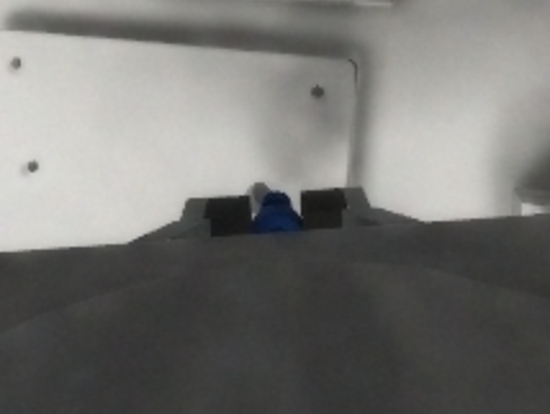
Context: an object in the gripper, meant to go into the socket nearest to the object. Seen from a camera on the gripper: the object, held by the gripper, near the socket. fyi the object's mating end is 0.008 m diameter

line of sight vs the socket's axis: 17°
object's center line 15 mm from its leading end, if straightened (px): (263, 218)

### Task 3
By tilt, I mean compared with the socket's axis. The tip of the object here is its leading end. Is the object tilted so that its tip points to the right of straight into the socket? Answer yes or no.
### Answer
no

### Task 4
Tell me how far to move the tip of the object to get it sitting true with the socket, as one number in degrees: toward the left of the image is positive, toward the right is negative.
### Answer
-13°
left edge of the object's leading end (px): (260, 206)
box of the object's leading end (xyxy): [260, 190, 291, 221]
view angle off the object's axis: 16°
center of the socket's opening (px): (259, 198)
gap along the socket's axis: 9.1 mm
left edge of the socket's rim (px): (244, 197)

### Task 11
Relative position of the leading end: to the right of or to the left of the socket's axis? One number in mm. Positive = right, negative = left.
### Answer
6.7

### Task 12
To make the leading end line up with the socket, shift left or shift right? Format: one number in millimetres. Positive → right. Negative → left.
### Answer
-6.7
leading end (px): (276, 205)
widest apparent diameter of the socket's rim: 31 px
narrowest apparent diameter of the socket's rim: 29 px
